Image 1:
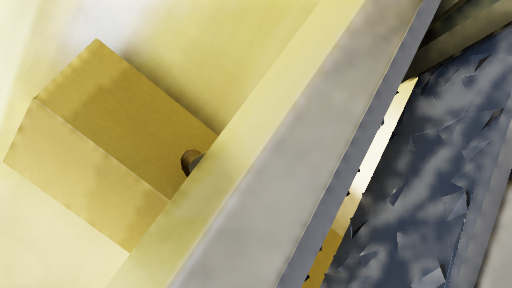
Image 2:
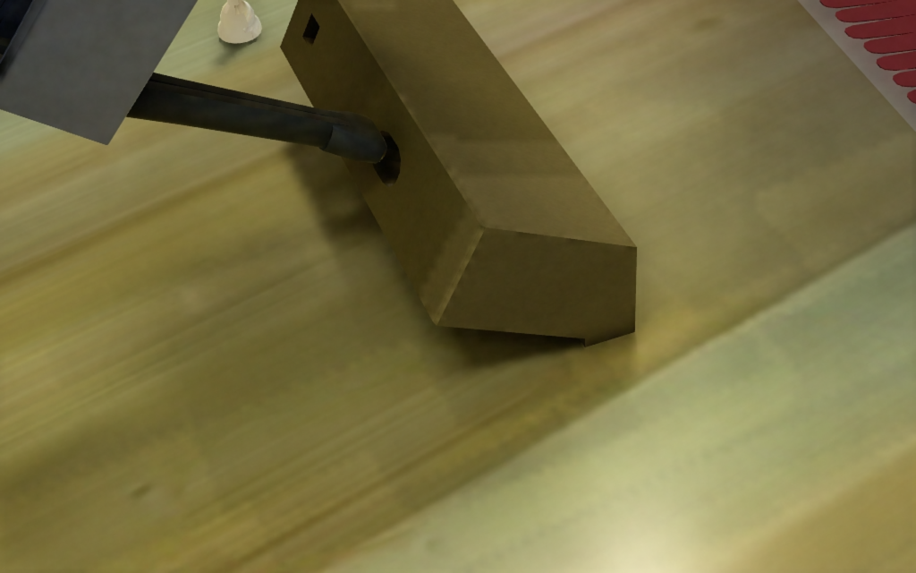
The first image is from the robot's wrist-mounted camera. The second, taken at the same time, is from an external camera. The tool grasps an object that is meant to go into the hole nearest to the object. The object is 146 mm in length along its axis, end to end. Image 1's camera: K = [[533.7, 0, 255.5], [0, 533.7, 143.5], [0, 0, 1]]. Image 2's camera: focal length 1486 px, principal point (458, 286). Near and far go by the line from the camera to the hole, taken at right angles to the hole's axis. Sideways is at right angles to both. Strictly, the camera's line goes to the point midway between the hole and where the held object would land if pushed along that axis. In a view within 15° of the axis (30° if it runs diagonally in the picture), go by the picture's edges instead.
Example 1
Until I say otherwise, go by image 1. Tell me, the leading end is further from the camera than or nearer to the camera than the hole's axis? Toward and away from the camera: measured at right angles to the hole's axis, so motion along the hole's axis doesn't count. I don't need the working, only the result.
Nearer
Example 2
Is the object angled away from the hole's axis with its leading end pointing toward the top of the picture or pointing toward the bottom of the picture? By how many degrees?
0°
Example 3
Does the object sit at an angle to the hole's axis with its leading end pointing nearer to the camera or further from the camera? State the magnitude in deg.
Further, 1°
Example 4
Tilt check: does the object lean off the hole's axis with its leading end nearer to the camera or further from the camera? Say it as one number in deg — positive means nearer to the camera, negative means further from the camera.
-1
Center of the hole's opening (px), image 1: (206, 173)
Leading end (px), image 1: (209, 181)
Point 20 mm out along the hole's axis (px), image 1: (248, 140)
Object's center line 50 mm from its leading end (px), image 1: (345, 82)
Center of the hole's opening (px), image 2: (385, 157)
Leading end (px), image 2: (377, 140)
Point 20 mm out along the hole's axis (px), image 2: (300, 144)
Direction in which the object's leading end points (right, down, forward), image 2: [0.84, 0.10, 0.54]
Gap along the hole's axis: 3 mm
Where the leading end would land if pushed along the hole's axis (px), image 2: (389, 142)
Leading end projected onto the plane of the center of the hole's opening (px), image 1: (203, 185)
